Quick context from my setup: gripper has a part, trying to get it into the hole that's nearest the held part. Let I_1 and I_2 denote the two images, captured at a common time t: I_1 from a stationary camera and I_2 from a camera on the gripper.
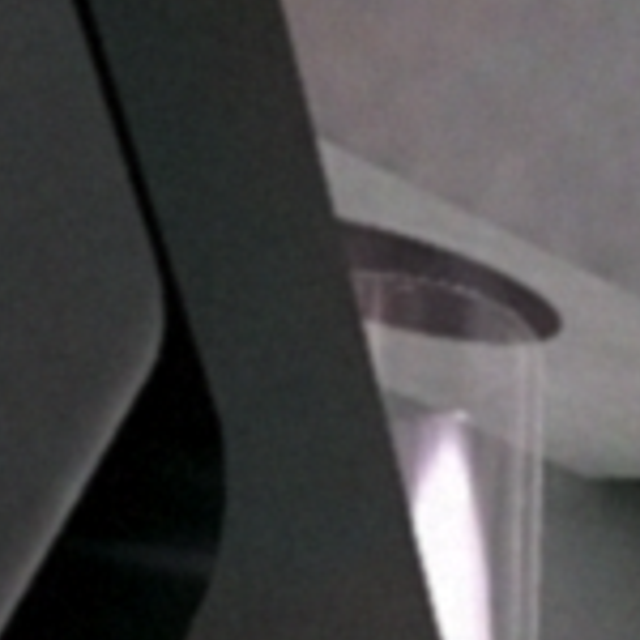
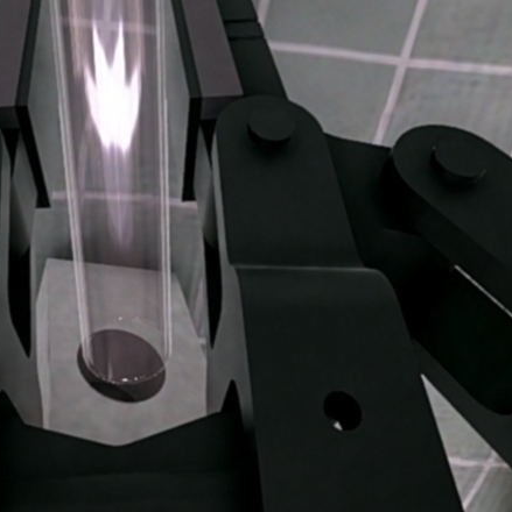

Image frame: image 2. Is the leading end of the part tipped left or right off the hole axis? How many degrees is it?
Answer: Right, 17°

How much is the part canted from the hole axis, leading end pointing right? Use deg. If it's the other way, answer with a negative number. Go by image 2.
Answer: 17
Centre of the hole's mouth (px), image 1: [380, 279]
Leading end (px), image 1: [363, 347]
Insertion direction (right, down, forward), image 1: [0.29, -0.94, 0.20]
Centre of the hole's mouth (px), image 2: [121, 363]
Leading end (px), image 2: [127, 349]
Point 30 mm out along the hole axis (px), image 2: [156, 257]
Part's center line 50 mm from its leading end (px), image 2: [115, 147]
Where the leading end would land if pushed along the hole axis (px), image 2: [122, 362]
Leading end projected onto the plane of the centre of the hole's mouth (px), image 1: [382, 282]

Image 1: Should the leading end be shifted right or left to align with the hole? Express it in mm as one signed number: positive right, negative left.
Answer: 0
